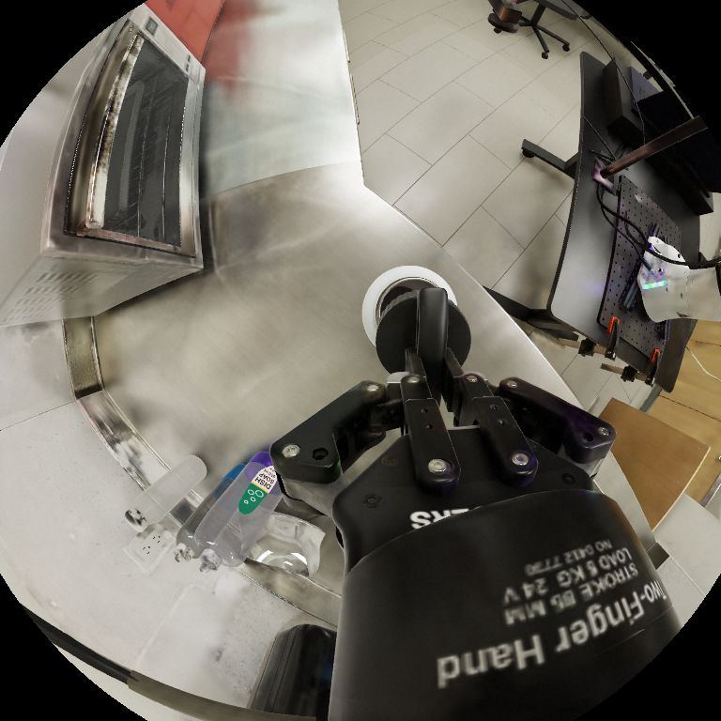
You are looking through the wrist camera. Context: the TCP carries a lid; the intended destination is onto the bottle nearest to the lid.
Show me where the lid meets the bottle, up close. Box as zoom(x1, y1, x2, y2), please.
zoom(340, 240, 520, 420)
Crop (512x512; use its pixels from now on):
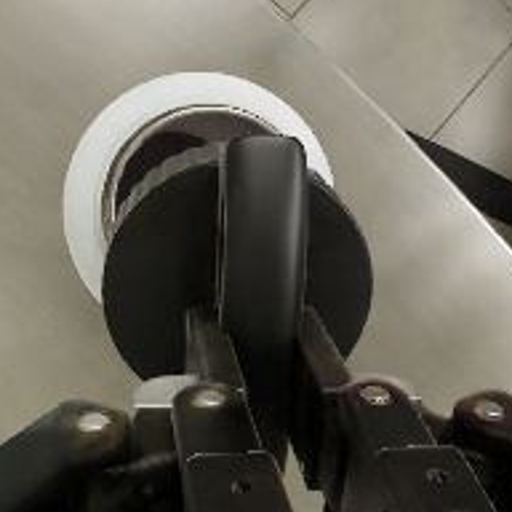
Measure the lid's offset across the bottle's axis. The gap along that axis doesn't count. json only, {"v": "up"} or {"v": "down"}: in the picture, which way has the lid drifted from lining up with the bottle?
{"v": "down"}
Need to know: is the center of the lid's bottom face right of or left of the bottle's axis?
Right
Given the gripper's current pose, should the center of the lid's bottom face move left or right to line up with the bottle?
Left
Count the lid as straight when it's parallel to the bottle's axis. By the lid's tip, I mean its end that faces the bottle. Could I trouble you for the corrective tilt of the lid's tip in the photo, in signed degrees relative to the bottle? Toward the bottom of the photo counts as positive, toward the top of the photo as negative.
+15°
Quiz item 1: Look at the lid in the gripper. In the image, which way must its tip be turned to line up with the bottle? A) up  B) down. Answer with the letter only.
B
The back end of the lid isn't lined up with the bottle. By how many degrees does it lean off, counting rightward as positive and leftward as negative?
-2°
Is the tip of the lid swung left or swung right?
It's swung right.
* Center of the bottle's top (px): (212, 211)
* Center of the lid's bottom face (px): (232, 266)
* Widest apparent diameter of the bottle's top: 211 px
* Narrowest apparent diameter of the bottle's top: 206 px
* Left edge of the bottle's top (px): (106, 209)
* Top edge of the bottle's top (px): (213, 104)
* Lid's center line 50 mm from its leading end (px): (252, 348)
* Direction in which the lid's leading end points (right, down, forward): [0.11, -0.43, 0.90]
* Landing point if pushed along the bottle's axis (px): (227, 263)
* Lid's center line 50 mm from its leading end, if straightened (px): (262, 286)
